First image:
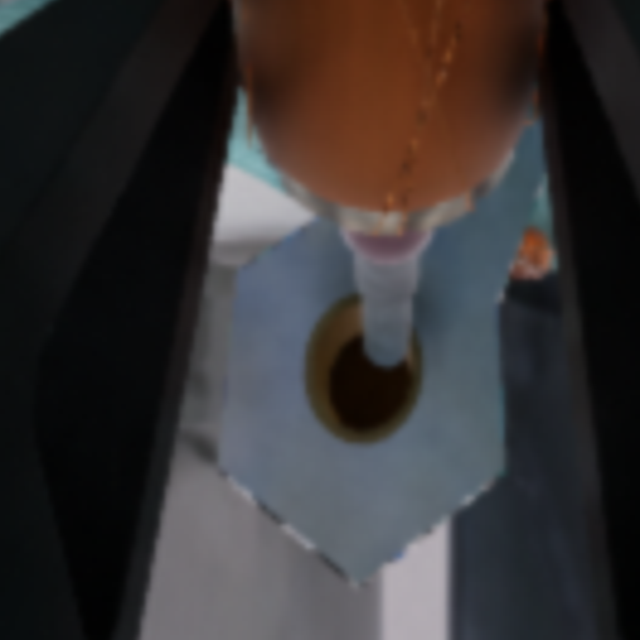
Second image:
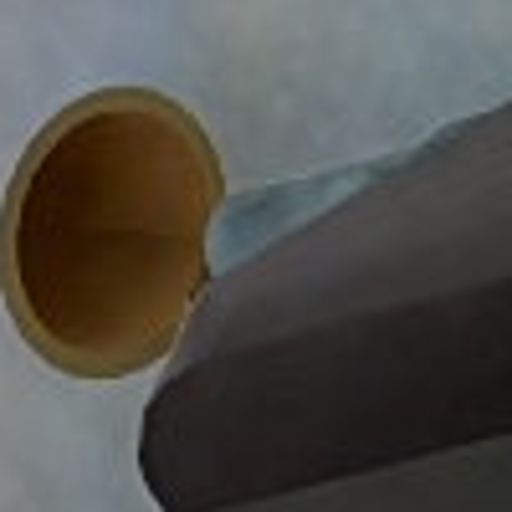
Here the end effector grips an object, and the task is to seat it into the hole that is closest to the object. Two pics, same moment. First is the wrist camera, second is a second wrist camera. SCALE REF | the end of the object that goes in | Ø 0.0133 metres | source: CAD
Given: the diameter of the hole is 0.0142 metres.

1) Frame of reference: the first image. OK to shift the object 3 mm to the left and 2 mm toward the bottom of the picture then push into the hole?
Not yet. Tilt the object's rear end 20° toward the bottom of the picture, pivoting on its leading end. Then make that move, and push it straight in.
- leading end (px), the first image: x=386, y=343
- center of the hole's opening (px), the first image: x=363, y=365
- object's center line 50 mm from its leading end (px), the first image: x=388, y=120
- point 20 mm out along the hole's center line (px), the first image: x=358, y=353
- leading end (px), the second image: x=228, y=249
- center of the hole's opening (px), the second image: x=115, y=231
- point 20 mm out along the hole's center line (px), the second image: x=337, y=245
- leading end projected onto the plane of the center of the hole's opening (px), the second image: x=165, y=245
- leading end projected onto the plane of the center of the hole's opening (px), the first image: x=386, y=347
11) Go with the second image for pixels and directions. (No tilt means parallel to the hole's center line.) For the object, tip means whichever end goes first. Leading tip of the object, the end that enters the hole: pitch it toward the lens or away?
Away
